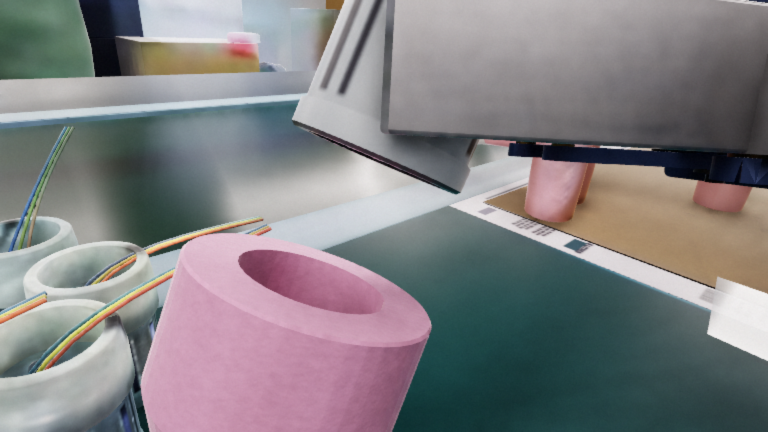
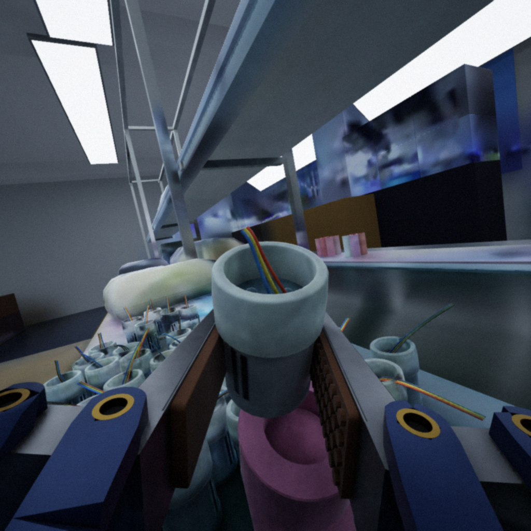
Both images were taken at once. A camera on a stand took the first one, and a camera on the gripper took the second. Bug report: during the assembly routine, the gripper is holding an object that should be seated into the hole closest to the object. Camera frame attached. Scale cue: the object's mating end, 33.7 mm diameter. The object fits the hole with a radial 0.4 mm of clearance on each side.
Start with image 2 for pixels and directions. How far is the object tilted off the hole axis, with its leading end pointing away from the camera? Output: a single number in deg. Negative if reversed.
+4
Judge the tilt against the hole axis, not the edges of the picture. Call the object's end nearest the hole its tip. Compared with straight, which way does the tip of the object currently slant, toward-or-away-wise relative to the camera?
Away from the camera
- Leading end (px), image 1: (376, 160)
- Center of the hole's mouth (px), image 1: (314, 278)
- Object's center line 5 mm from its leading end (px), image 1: (386, 135)
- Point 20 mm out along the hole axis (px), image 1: (343, 196)
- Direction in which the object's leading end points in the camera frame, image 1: [-0.39, 0.92, 0.09]
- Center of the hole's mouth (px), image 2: (300, 421)
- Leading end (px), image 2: (267, 376)
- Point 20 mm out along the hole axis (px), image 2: (303, 392)
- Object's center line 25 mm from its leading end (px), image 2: (268, 331)
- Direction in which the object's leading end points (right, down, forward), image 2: [-0.01, 0.86, 0.51]
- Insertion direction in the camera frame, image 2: [-0.01, 0.89, 0.46]
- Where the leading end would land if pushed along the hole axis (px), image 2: (267, 421)
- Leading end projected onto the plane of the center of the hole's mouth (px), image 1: (324, 305)
